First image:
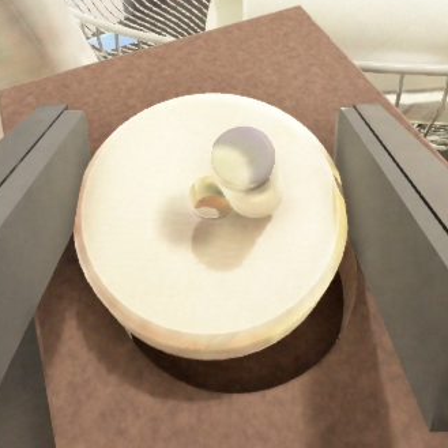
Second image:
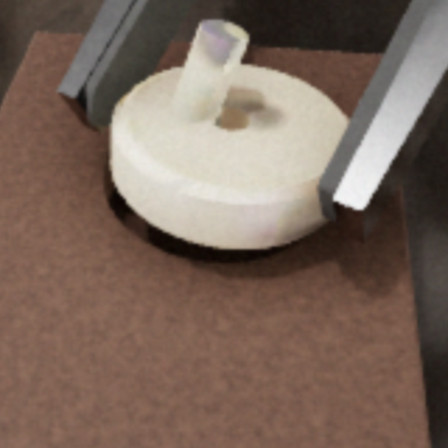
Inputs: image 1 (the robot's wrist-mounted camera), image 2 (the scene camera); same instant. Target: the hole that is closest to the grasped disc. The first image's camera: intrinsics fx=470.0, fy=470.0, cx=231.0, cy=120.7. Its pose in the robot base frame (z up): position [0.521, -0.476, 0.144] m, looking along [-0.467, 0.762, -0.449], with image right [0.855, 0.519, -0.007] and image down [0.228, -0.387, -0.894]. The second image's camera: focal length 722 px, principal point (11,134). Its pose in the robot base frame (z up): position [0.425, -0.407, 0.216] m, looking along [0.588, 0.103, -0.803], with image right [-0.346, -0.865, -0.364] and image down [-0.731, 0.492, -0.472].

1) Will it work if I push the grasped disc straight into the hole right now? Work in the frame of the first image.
No. Swing the grasped disc's tail end 7° farther from the camera, pivoting on its leading end. Move the grasped disc 3.6 mm right and 3.0 mm closer to the camera. Then slide it straight in.
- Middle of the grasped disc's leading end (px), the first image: (212,227)
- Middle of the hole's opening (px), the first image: (234,256)
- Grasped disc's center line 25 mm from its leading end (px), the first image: (209,151)
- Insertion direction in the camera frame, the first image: [0.01, 0.66, 0.75]
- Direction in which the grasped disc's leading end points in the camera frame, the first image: [-0.02, 0.57, 0.82]
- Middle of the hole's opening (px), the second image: (211,175)
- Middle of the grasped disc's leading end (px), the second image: (223,173)
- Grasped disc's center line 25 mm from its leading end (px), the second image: (238,54)
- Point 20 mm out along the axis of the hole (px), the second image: (217,95)
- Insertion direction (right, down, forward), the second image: [0.13, 0.74, 0.66]
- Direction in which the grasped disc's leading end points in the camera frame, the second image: [0.07, 0.81, 0.59]
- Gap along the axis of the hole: 5.2 mm
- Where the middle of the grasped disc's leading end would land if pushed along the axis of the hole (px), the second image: (221,192)
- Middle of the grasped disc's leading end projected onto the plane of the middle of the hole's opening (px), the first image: (213,241)
